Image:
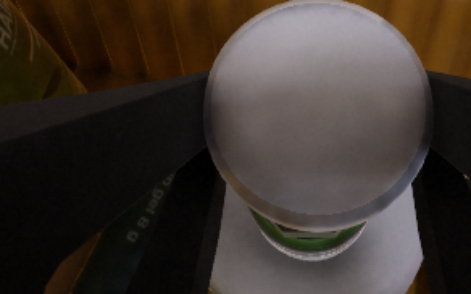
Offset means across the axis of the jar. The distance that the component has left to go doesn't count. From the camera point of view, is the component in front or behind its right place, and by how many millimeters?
In front, 2.4 mm

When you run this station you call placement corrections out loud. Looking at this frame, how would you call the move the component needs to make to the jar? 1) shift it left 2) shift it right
1

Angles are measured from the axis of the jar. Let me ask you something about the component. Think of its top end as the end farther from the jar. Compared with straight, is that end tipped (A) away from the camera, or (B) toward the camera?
B

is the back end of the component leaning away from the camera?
no
